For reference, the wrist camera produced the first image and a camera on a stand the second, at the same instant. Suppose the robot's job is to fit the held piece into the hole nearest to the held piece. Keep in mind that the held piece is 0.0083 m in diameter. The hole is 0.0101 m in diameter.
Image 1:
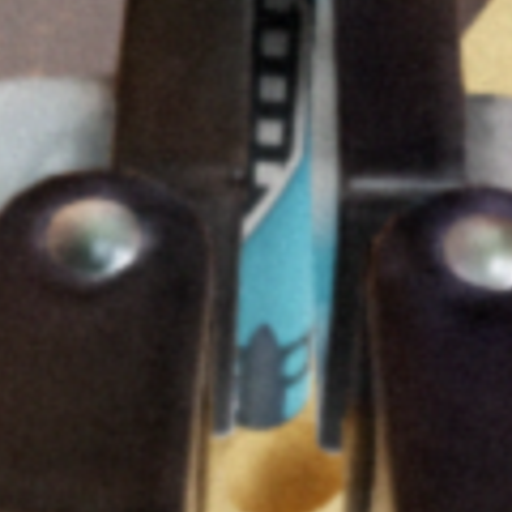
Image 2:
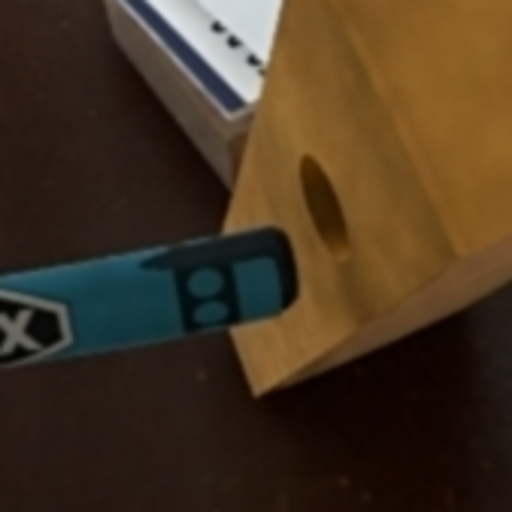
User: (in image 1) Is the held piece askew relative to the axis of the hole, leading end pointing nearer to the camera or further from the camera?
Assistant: Further

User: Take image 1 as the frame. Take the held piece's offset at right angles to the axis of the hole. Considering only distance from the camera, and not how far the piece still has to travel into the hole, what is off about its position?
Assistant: It is too far from the camera

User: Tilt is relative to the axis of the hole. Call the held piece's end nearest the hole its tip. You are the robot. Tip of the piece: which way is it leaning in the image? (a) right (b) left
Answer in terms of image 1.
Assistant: b

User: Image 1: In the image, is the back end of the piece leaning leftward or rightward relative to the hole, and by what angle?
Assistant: Rightward, 10°
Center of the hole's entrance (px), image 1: (283, 469)
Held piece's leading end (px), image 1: (255, 404)
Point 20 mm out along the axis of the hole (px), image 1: (244, 289)
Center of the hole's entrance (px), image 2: (323, 208)
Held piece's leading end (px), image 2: (296, 263)
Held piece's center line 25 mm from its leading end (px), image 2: (20, 316)
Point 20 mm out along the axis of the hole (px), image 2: (108, 289)
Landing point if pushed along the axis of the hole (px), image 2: (333, 248)
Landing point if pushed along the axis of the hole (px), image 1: (262, 434)

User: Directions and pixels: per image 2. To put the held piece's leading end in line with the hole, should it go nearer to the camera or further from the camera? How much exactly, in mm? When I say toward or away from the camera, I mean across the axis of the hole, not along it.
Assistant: Nearer, 2 mm
